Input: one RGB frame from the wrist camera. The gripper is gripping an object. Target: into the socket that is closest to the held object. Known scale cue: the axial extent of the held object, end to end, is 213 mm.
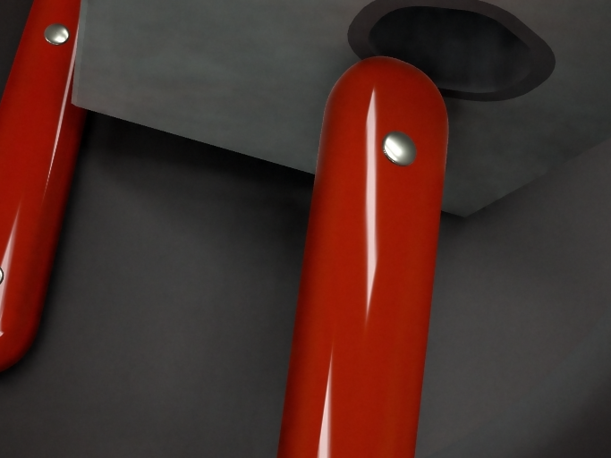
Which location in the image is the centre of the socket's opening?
[451, 53]
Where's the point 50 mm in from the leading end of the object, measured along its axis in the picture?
[351, 415]
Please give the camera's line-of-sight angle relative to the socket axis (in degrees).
55°
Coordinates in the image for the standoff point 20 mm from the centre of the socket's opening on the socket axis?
[439, 185]
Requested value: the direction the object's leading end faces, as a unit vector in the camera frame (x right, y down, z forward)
[0.13, -0.91, 0.38]
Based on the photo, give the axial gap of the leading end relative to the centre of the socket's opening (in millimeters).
0.5 mm
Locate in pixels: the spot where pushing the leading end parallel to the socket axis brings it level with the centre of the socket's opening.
[394, 62]
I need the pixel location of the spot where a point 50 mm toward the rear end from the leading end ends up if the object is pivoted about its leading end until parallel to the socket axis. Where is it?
[351, 419]
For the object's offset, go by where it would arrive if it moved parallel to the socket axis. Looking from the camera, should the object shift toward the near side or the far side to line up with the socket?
Near side
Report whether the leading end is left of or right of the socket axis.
left
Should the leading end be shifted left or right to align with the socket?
right
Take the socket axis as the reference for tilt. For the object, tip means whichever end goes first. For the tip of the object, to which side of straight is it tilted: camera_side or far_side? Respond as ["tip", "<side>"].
["tip", "far_side"]
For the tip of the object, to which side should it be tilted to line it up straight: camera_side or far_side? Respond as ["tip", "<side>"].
["tip", "camera_side"]
